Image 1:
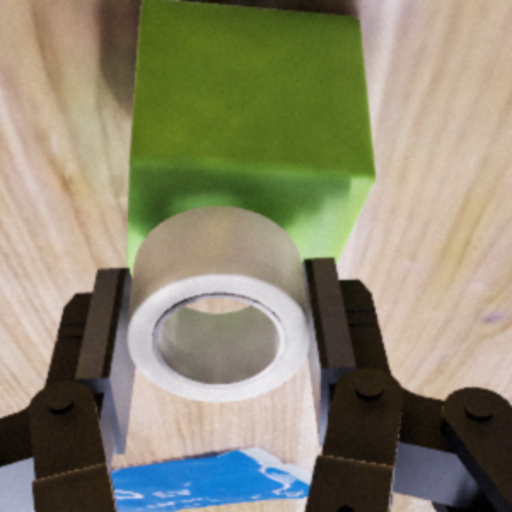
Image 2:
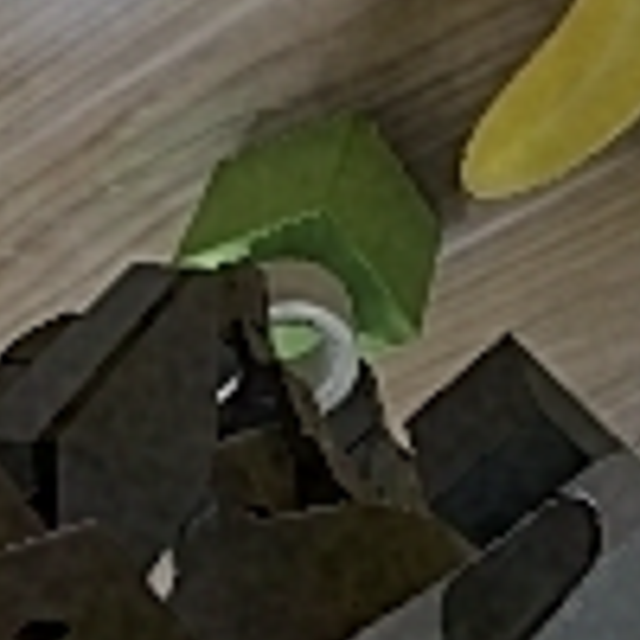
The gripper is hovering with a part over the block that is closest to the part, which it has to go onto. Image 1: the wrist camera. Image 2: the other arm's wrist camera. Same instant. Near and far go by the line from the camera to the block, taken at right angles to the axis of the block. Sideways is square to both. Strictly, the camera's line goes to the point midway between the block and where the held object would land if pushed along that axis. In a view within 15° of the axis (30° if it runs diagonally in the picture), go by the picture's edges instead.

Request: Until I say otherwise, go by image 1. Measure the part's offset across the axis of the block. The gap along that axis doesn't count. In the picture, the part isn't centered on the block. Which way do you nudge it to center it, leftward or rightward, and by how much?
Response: Rightward, 5 mm

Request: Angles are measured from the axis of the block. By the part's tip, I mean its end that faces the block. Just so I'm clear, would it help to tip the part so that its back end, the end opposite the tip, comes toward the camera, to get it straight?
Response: No

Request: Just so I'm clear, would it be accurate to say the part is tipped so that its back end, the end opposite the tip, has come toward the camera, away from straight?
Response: Yes

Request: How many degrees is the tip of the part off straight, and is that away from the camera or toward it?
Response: 19.6°, away from the camera

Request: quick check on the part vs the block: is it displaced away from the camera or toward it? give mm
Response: toward the camera, 3 mm

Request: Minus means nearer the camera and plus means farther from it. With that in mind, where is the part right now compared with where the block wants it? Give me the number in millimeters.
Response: -3 mm

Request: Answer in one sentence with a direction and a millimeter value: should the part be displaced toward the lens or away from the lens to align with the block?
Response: It should be displaced 3 mm away from the lens.
